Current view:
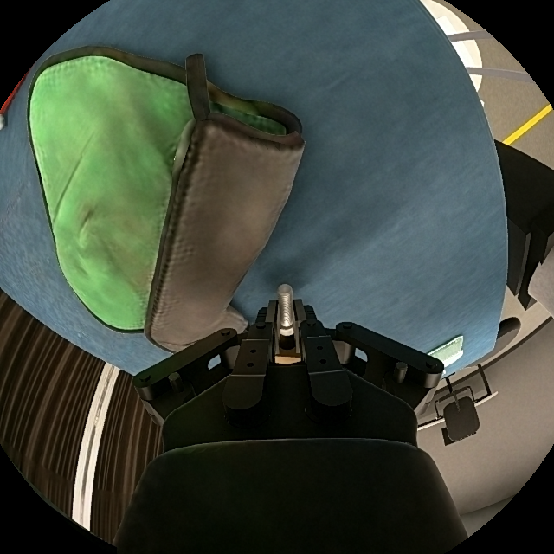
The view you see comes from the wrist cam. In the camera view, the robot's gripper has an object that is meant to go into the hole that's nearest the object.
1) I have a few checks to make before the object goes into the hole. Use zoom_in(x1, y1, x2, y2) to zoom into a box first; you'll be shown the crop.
zoom_in(220, 260, 330, 370)
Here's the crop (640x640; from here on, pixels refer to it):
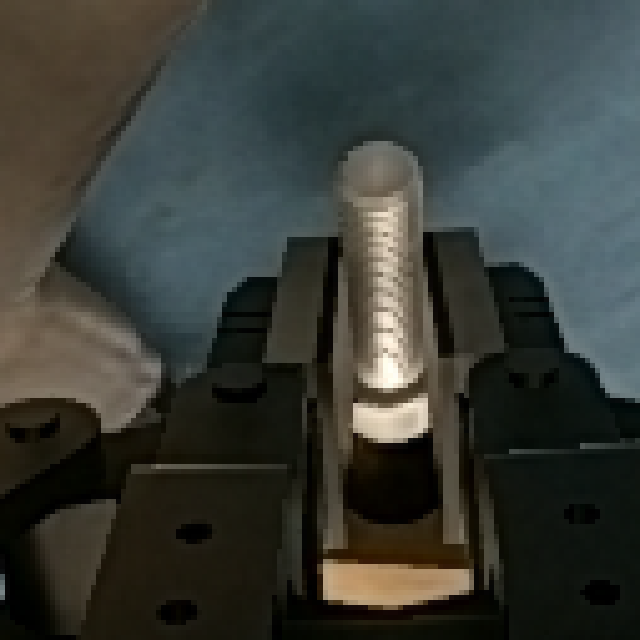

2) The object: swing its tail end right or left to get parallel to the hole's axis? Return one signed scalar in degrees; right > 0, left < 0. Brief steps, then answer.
Leading end at (390, 395)
30 mm back along its center line: (383, 272)
If it were straight, that would be at (347, 264)
The difference has a component of 31.6 px right
At about 8.21 px/mm, that's 31.6 / 8.21 = 3.8 mm
Its tail end leans asin(3.8 / 30) = 7° that way, so its leading end points left
Answer: -7

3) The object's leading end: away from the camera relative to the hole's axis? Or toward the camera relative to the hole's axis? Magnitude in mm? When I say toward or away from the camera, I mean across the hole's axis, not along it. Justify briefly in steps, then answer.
Leading end at (390, 395), hole at (397, 471)
Gap along the axis ≈ 2.3 mm
Pushed straight in, it lands at (393, 404)
Its miss has a component of 64.7 px away from the camera
Scale that way ≈ 6.01 px/mm
Offset = 64.7 / 6.01 = 10.8 mm
Answer: 10.8 mm away

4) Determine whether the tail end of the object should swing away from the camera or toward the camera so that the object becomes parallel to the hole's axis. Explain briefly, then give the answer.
Leading end at (390, 395)
30 mm back along its center line: (383, 272)
If it were straight, that would be at (347, 264)
The difference has a component of 17.9 px toward the camera
At about 6.26 px/mm, that's 17.9 / 6.26 = 2.9 mm
Its tail end leans asin(2.9 / 30) = 6° that way, so its leading end points away from the camera
Answer: Away

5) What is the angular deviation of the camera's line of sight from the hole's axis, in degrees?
31

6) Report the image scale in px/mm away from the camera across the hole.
6.2

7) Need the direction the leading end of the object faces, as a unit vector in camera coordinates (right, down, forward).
[0.06, 0.68, 0.73]
